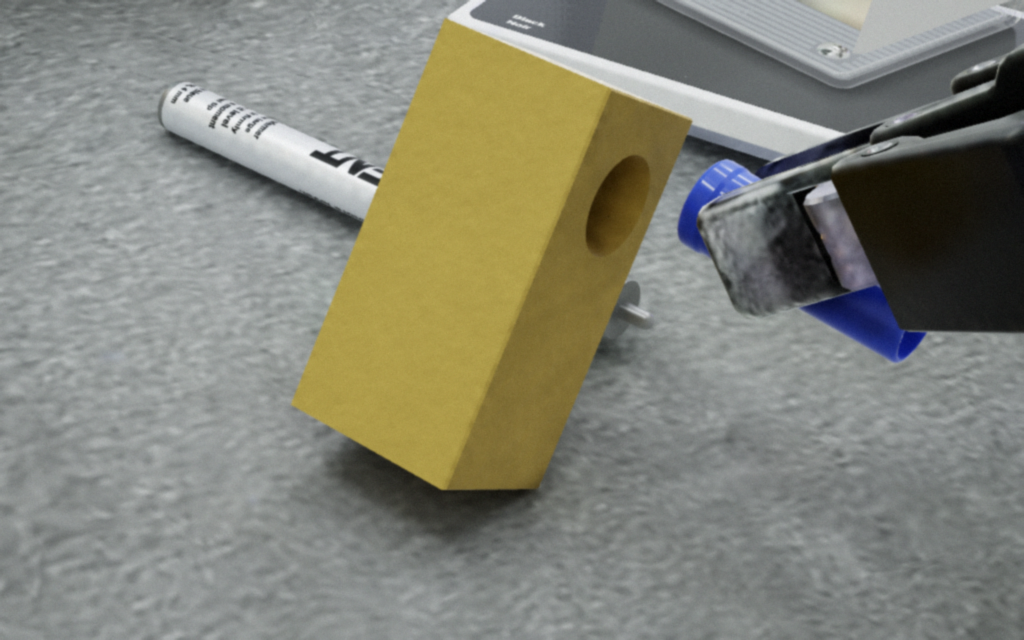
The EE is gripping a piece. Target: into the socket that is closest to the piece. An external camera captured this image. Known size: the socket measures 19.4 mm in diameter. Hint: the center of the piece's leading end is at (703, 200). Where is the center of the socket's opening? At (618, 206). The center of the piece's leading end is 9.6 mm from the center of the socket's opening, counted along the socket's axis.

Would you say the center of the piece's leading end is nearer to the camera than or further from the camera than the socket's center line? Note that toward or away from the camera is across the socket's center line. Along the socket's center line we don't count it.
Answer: further
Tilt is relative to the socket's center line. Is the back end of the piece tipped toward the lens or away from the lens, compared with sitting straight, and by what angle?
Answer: Away from the lens, 4°
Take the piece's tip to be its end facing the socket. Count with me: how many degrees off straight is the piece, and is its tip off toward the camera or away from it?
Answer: 4 degrees, toward the camera.
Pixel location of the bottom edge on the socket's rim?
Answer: (595, 256)
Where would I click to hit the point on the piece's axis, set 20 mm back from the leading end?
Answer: (796, 253)
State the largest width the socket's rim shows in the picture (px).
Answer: 110
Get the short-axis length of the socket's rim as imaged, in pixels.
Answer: 49
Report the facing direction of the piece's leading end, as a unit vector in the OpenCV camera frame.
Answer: [-0.77, -0.49, 0.40]
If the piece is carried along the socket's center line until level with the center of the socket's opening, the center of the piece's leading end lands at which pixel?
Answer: (659, 180)
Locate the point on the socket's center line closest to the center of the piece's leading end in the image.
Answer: (662, 226)
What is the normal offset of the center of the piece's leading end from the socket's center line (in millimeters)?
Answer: 13.0
